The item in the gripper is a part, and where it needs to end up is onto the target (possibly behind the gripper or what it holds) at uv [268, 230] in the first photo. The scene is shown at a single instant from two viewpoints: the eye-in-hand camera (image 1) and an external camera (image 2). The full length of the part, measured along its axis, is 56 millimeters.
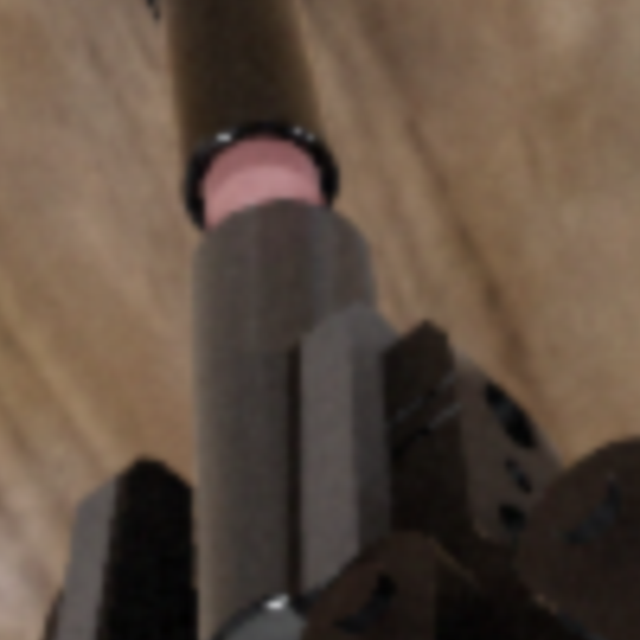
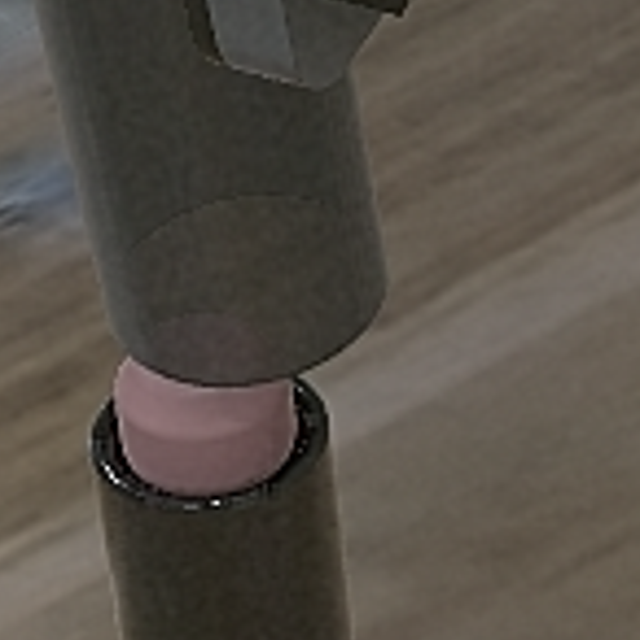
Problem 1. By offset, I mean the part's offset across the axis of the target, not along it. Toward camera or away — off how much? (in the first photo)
4 mm away from the camera.

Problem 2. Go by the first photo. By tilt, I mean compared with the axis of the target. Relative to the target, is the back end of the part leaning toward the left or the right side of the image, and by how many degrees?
Toward the left side, 3 degrees

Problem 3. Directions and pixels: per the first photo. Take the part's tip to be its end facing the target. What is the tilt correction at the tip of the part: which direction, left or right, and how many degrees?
Left, 3°

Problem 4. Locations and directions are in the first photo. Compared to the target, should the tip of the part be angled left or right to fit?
Left.

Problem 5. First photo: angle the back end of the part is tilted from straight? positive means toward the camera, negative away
+5°
